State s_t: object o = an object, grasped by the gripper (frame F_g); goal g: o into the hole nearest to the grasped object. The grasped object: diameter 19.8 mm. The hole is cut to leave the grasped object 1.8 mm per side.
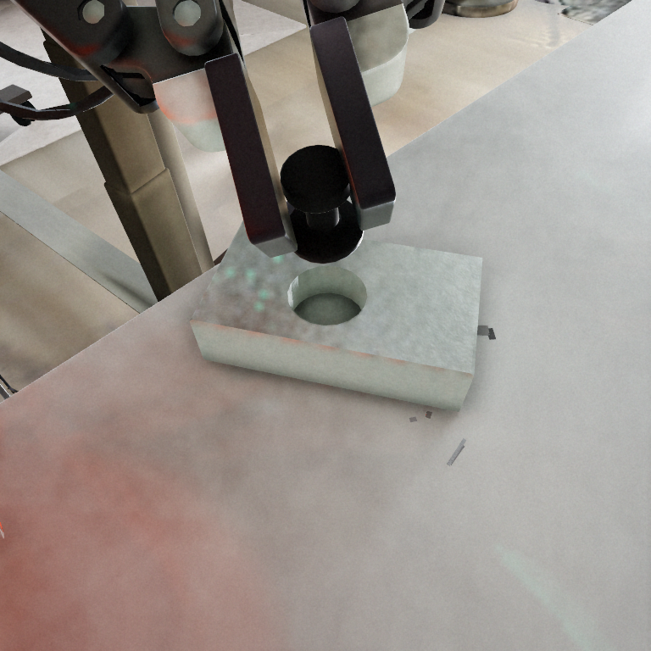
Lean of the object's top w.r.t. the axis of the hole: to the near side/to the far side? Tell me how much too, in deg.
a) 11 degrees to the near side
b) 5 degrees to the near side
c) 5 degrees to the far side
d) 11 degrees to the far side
a

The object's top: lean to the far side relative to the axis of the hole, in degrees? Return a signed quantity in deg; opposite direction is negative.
-11

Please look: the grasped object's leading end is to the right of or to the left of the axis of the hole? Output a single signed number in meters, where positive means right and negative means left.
-0.0003

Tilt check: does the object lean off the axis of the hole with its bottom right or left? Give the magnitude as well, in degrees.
Right, 5 degrees

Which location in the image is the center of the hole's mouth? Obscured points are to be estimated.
(327, 294)

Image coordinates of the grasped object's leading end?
(325, 232)

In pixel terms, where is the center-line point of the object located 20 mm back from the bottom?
(316, 176)

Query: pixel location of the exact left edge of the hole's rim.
(287, 294)

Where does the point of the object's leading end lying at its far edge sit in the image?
(324, 202)

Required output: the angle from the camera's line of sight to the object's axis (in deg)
38 degrees

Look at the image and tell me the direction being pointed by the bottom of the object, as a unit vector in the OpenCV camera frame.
[0.09, 0.45, 0.89]

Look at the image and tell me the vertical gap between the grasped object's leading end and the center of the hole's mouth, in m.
0.0241 m

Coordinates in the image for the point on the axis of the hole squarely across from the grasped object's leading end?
(326, 231)

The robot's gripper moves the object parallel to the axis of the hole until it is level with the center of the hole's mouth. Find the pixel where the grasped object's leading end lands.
(326, 295)

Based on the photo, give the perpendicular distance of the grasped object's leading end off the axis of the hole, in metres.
0.0005 m
